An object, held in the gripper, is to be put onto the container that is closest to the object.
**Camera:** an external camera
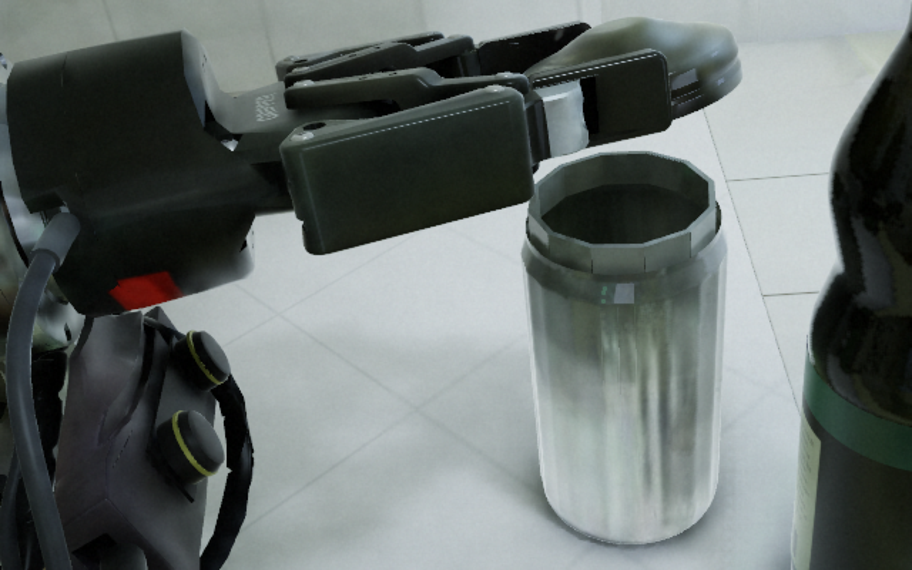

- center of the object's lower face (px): (629, 98)
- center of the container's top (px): (620, 195)
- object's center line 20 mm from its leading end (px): (615, 34)
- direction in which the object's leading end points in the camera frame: [0.27, 0.88, 0.39]
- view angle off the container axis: 58.3°
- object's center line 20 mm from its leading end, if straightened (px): (627, 37)
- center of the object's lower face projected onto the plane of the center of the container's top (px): (631, 197)

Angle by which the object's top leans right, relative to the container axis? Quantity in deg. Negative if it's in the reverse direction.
-10.3

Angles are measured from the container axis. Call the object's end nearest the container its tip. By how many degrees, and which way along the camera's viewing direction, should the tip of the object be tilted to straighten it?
10.9° away from the camera

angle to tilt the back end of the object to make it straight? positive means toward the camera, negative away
+10.9°
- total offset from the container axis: 3.5 mm
